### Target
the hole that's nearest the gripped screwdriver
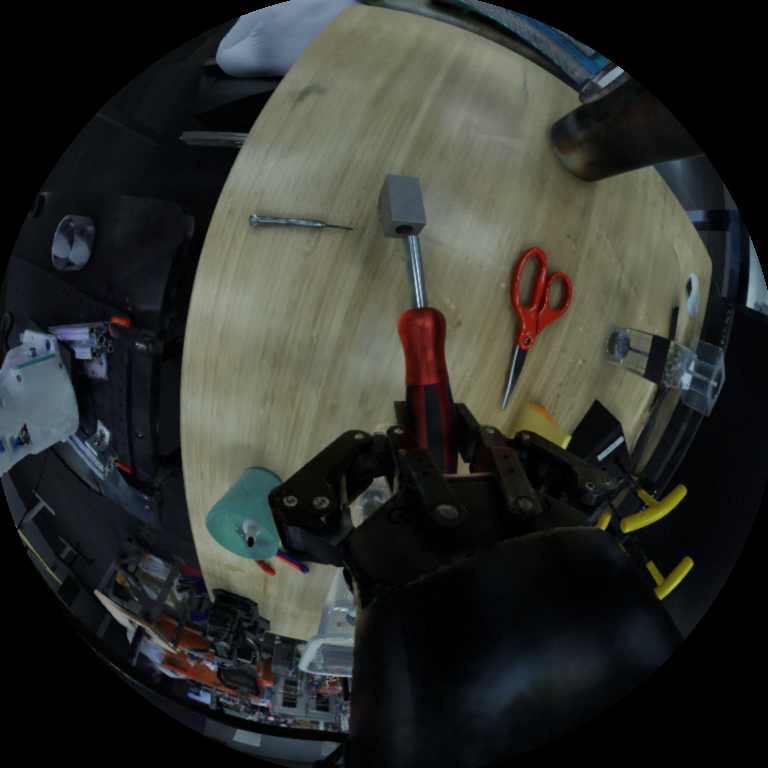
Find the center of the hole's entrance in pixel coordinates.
(404, 229)

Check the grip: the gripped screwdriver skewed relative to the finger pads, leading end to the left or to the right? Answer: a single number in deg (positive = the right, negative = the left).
-7.2

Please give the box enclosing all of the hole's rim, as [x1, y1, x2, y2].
[394, 224, 413, 234]

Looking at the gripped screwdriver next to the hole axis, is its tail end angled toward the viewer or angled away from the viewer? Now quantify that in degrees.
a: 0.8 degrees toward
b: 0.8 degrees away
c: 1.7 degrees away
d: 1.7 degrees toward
c

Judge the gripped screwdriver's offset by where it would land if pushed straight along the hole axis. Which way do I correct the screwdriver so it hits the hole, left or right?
left

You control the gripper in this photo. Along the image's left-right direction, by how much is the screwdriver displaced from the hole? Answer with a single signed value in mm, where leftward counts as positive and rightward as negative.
-3.2 mm

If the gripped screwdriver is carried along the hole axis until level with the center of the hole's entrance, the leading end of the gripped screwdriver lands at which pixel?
(409, 234)

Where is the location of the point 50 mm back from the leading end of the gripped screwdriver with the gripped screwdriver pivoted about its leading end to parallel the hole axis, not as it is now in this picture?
(419, 312)

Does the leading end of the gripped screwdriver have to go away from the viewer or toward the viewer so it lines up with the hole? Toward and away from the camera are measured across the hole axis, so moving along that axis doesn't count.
Toward

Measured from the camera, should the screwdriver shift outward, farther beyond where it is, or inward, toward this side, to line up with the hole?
Inward

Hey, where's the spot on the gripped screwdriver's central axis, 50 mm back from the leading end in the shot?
(419, 312)

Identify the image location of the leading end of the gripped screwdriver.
(410, 238)

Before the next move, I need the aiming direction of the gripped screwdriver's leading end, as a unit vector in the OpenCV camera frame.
[-0.09, -0.99, -0.04]
